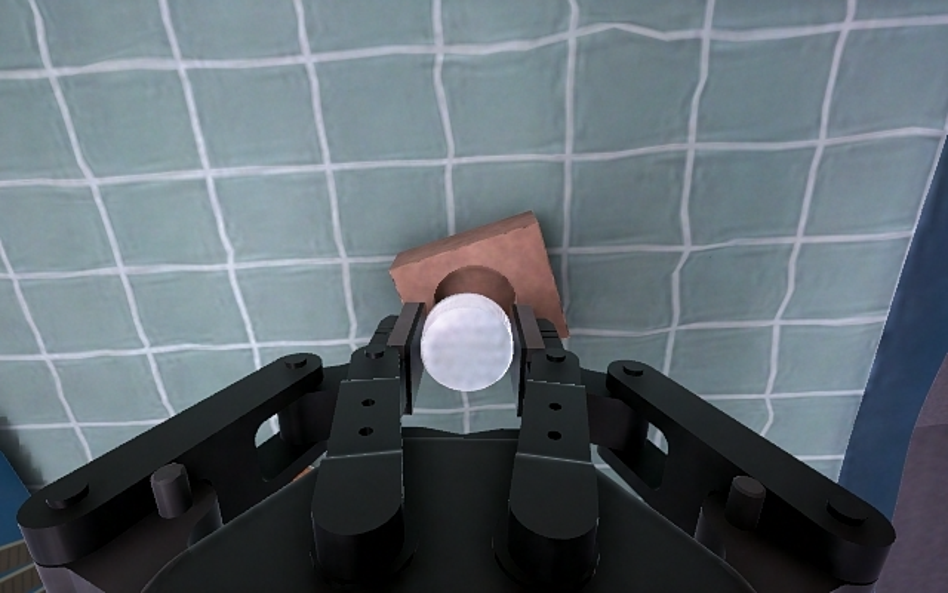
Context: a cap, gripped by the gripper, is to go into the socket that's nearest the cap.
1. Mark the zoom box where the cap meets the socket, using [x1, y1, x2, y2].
[380, 210, 580, 410]
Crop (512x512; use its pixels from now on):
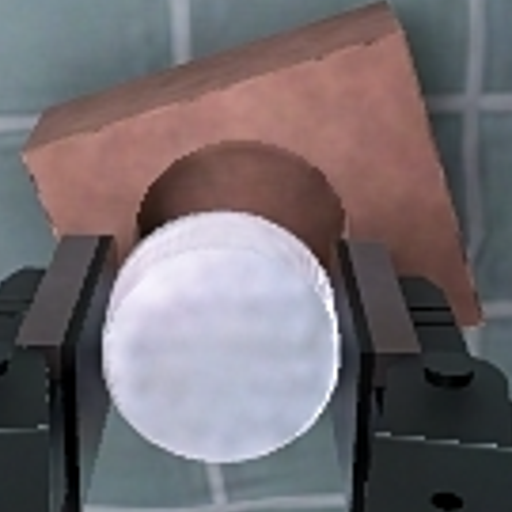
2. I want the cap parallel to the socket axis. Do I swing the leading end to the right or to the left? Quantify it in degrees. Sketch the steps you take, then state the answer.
Leading end at (221, 316)
10 mm back along its center line: (220, 348)
If it were straight, that would be at (220, 351)
The difference has a component of 0.0 px to the left
At about 7.84 px/mm, that's 0.0 / 7.84 = 0.0 mm
Its rear end leans asin(0.0 / 10) = 0° that way
Answer: 0 degrees
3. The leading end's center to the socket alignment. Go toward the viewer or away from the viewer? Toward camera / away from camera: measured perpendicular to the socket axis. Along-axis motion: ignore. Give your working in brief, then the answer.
Leading end at (221, 316), socket at (241, 243)
Gap along the axis ≈ 21.0 mm
Pushed straight in, it lands at (223, 254)
Its miss has a component of 11.7 px away from the viewer
Scale that way ≈ 6.06 px/mm
Offset = 11.7 / 6.06 = 1.9 mm
Answer: Toward
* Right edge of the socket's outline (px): (348, 243)
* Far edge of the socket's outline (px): (240, 338)
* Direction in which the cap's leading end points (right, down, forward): [0.00, -0.34, 0.94]
